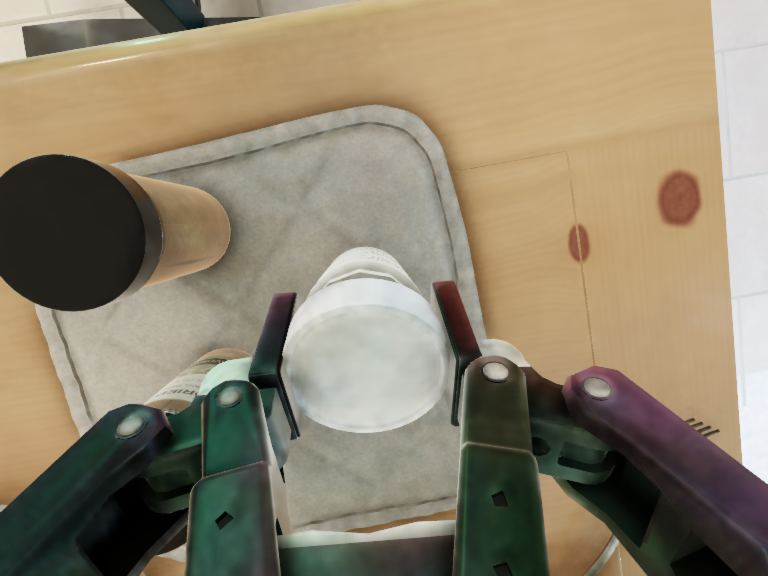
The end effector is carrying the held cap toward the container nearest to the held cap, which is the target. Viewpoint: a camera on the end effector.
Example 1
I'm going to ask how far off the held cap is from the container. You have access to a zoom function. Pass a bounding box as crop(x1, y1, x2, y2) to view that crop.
crop(210, 220, 460, 470)
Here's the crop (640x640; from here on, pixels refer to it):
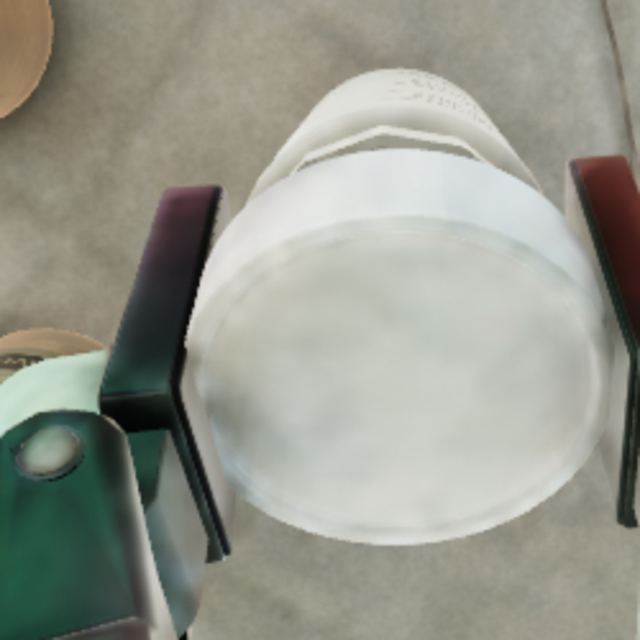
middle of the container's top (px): x=396, y=290
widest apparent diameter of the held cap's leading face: 401 px
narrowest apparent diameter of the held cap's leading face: 315 px
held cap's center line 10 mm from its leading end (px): x=401, y=384
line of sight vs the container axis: 14.5°
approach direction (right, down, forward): [-0.05, -0.15, 0.99]
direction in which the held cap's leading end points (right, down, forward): [-0.05, -0.51, 0.86]
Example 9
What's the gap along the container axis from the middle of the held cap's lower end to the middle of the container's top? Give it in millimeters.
Hard to tell from nearly end-on: roughly 4 to 18 mm. A look from the side would settle it.
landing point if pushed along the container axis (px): x=399, y=293
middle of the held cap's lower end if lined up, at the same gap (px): x=398, y=316
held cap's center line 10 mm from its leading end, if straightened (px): x=401, y=349
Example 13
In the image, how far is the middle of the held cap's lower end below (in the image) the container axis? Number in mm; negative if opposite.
0
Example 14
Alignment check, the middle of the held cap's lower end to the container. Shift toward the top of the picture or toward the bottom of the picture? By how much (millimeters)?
0 mm
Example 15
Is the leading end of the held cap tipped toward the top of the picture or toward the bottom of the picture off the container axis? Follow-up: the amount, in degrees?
up, 22.2°
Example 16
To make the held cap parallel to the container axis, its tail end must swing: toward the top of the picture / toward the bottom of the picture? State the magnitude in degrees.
up, 22.2°
